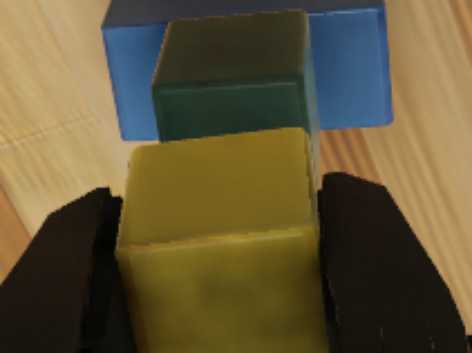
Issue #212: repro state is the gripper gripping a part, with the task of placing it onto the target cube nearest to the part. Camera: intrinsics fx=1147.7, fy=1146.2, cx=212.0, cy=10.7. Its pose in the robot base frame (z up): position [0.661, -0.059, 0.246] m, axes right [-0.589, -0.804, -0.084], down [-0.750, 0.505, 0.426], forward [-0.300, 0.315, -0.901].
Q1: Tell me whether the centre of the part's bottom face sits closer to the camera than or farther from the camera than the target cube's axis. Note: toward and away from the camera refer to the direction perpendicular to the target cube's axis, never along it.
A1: closer
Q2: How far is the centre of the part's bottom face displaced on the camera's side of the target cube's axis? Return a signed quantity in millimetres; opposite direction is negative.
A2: 3.6
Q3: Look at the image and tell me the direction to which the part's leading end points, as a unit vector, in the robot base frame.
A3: [0.03, 0.06, -1.00]
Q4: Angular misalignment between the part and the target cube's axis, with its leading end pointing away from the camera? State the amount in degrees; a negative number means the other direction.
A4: 1
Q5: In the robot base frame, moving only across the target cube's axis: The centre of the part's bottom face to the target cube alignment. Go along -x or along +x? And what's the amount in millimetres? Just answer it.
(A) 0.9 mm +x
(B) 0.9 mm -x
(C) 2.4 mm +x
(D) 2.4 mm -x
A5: D
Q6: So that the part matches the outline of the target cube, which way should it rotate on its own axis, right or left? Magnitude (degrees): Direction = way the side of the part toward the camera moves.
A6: right, 1°
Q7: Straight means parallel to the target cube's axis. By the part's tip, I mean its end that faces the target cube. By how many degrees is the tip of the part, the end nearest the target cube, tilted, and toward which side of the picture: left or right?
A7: 4° to the left
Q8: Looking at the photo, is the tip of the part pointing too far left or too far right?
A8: It's pointing too far left.
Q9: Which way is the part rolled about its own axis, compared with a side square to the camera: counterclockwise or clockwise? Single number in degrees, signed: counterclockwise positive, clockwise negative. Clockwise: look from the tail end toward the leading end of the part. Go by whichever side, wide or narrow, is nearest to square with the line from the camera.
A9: 9
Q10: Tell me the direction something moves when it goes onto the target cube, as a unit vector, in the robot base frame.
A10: [0.00, 0.00, -1.00]
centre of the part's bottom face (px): [230, 209]
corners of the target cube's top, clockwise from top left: [148, 87], [303, 76], [319, 213], [171, 222]
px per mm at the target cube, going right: 5.3
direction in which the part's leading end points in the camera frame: [0.02, -0.41, 0.91]
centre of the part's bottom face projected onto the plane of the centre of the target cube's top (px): [239, 136]
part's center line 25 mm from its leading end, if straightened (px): [219, 305]
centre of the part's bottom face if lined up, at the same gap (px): [226, 226]
